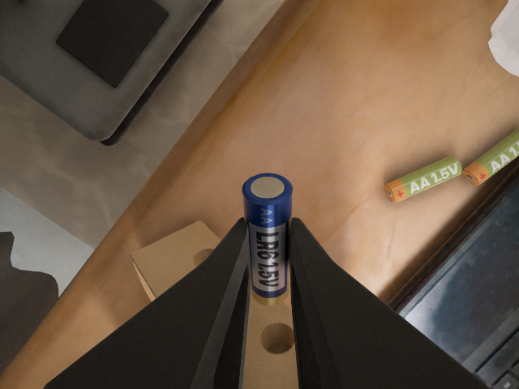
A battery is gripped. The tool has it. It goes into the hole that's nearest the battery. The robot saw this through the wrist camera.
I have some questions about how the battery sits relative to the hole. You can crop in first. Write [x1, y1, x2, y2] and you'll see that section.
[120, 119, 390, 389]
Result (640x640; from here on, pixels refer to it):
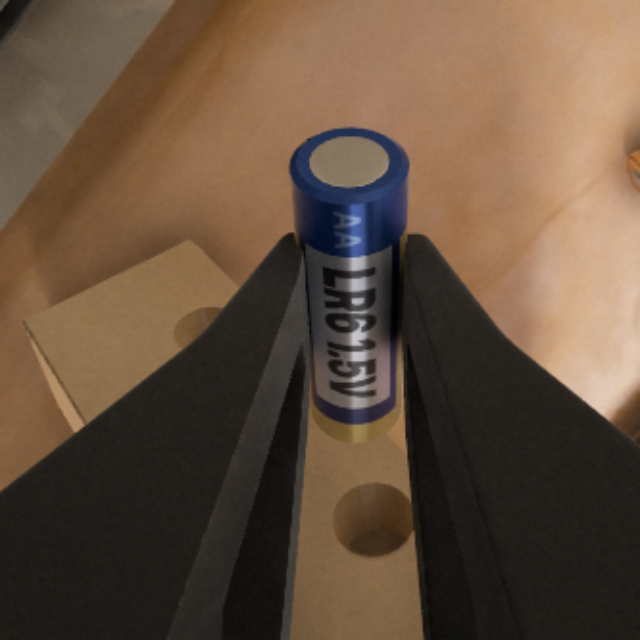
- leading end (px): (355, 406)
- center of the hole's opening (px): (373, 518)
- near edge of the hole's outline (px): (378, 556)
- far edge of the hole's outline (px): (368, 483)
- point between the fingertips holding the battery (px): (355, 268)
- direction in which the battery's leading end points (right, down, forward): [0.04, 0.76, 0.65]
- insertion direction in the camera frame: [0.12, 0.82, 0.56]
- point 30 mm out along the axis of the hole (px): (356, 407)
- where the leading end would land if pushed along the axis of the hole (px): (374, 532)
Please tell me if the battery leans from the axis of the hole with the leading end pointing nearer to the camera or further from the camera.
further
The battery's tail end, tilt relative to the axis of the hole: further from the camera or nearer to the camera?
nearer
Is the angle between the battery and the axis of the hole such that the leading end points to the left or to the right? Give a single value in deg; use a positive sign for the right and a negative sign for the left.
-4
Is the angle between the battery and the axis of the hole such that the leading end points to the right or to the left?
left
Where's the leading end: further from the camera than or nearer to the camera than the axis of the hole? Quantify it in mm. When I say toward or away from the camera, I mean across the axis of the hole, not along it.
2.9 mm nearer
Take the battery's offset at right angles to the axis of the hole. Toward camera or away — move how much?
2.9 mm away from the camera.
